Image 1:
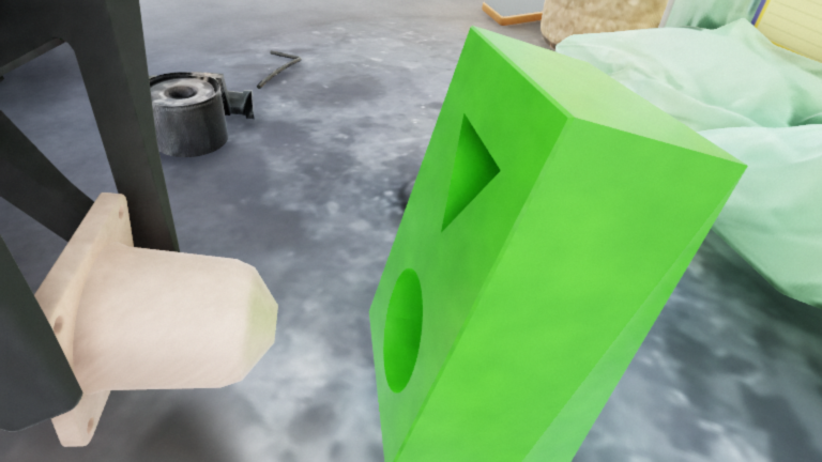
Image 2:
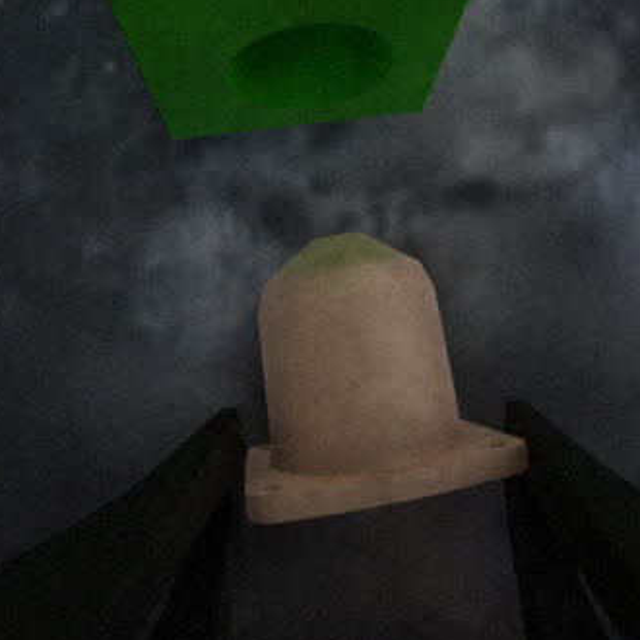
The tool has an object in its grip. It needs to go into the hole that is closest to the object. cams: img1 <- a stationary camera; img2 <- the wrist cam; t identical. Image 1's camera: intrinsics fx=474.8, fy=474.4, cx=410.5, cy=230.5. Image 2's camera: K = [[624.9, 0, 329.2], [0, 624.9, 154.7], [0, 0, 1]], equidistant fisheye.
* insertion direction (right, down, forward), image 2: [-0.14, -0.92, 0.35]
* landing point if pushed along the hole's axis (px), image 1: [398, 336]
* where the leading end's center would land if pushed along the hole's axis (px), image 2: [313, 77]
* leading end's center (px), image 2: [337, 238]

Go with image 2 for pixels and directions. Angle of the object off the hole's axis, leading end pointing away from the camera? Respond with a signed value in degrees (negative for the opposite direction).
-5

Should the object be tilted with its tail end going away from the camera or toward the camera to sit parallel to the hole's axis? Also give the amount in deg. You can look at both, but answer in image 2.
toward, 5°
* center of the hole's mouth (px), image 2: [311, 71]
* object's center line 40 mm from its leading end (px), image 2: [370, 463]
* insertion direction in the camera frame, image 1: [0.94, 0.17, 0.29]

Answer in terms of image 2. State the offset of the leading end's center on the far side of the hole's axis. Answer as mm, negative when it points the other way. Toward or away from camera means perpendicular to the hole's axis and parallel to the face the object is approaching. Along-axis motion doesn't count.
2.8
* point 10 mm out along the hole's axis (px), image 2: [318, 118]
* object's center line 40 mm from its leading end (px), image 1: [94, 315]
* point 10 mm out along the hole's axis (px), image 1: [364, 324]
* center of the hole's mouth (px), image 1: [401, 328]
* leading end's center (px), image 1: [276, 323]

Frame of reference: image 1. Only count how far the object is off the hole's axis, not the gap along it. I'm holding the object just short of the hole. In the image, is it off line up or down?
down

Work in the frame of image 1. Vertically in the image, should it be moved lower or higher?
Higher
